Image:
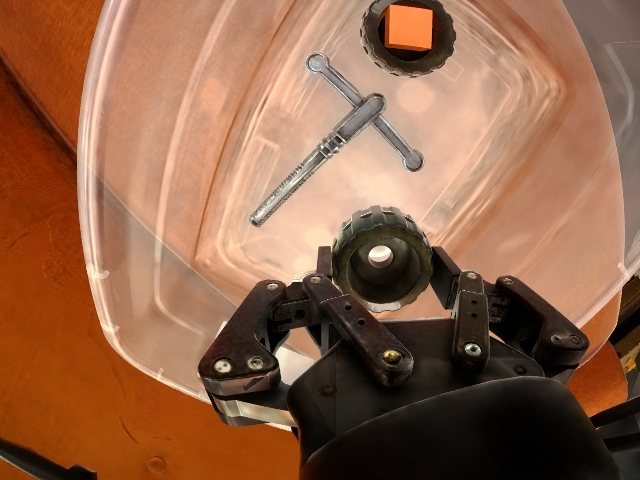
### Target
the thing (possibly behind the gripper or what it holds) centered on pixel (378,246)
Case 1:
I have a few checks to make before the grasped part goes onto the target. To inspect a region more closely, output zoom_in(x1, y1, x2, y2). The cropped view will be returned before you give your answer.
zoom_in(320, 160, 460, 300)
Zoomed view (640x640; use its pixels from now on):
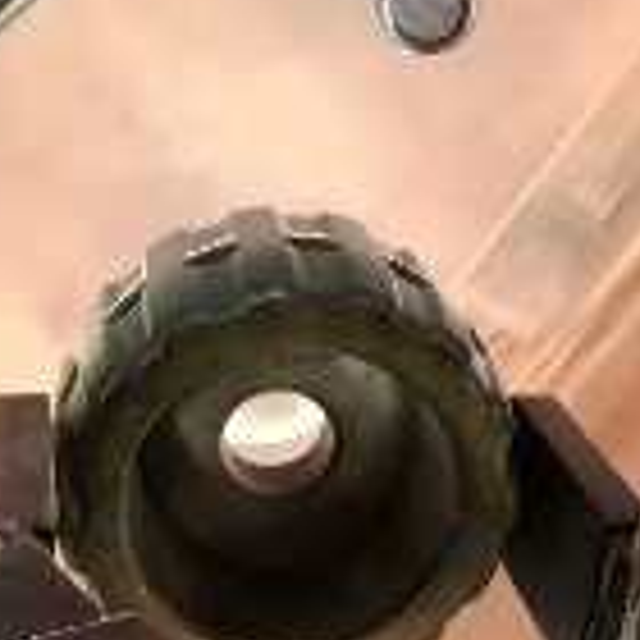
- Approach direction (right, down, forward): [0.07, -0.53, 0.84]
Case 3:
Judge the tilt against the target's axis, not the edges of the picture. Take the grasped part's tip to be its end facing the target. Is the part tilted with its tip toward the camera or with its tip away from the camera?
It's tilted 11° with its tip away from the camera.
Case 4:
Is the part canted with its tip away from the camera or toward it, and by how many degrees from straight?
Tip away from the camera, 11°
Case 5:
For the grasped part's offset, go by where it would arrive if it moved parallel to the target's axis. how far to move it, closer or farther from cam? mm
farther, 9.7 mm
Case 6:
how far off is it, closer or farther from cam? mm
closer, 9.7 mm
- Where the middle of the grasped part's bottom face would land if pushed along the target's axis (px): [257, 342]
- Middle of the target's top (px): [268, 394]
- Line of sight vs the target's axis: 34 deg
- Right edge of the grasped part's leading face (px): [479, 371]
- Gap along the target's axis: 19.4 mm
